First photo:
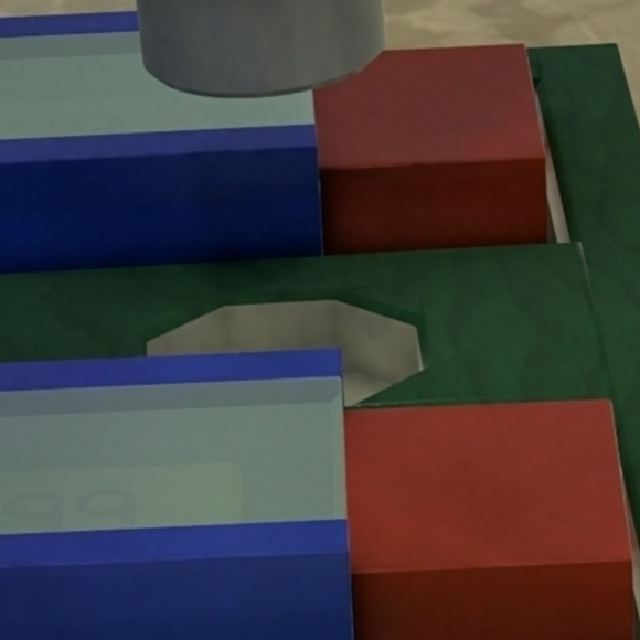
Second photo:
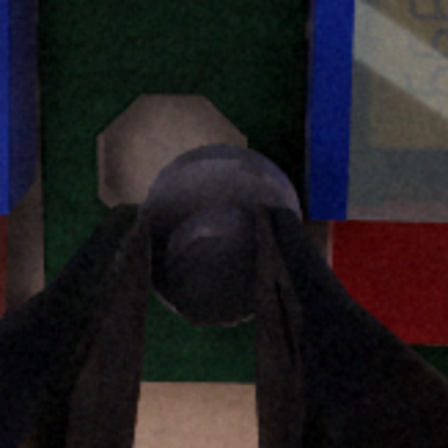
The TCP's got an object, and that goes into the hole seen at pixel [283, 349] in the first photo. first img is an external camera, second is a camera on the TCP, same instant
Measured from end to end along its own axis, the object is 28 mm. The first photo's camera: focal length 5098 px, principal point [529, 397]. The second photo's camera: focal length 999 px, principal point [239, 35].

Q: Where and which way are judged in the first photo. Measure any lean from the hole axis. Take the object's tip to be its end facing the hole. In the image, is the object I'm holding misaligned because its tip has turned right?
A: Yes

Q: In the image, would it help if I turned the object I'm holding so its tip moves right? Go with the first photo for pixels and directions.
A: No

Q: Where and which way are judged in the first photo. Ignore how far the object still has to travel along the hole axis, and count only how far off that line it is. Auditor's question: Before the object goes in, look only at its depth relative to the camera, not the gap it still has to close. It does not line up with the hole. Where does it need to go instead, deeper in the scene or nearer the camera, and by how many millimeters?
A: Nearer the camera, 11.0 mm

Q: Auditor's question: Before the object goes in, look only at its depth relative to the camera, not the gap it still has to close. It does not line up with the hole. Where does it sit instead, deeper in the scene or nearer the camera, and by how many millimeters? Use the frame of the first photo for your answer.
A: Deeper in the scene, 11.0 mm
